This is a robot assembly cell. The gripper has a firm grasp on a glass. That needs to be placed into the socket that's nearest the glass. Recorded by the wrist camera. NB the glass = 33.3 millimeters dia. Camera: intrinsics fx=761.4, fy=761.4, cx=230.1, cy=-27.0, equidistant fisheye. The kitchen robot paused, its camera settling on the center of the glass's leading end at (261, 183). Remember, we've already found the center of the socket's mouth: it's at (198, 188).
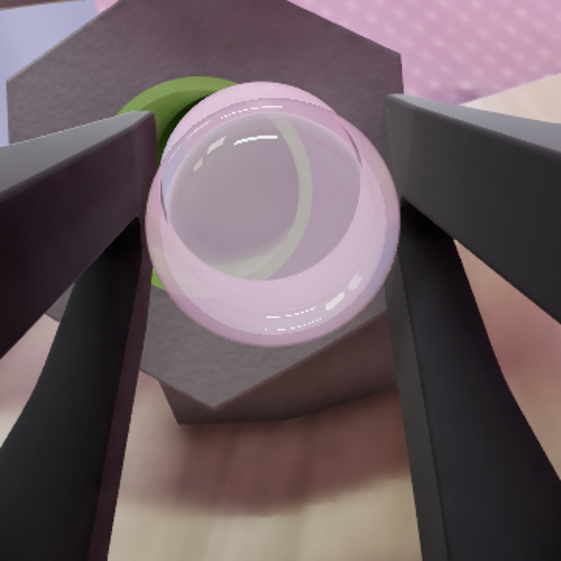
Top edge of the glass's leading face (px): (261, 81)
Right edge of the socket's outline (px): (299, 190)
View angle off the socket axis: 13.9°
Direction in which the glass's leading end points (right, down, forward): [0.02, 0.20, 0.98]
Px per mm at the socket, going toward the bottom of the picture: 5.8
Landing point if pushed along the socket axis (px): (264, 181)
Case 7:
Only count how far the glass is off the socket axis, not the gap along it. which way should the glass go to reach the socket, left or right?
left
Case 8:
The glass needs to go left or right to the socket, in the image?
Left
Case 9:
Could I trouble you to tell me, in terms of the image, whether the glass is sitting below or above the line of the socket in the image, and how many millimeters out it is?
Above, 2 mm
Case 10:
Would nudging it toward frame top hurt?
Yes
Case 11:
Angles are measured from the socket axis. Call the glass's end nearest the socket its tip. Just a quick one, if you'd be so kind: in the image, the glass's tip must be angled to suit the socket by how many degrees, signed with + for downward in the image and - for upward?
-2.0°
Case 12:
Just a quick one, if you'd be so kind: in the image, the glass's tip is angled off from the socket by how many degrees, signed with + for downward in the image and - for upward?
+2.0°
